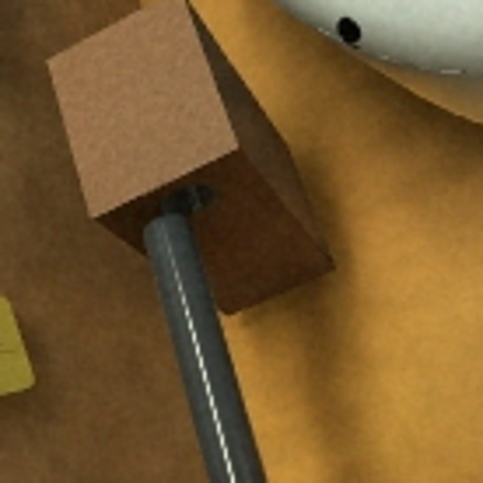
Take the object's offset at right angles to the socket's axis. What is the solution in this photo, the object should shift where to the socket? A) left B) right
B
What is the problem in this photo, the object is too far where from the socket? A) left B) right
A
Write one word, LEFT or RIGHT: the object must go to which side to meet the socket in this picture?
RIGHT
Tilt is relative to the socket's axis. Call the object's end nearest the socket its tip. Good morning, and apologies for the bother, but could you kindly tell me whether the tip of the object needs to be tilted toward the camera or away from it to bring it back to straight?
Toward
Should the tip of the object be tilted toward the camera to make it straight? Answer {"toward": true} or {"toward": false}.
{"toward": true}
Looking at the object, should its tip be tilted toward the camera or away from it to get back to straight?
toward
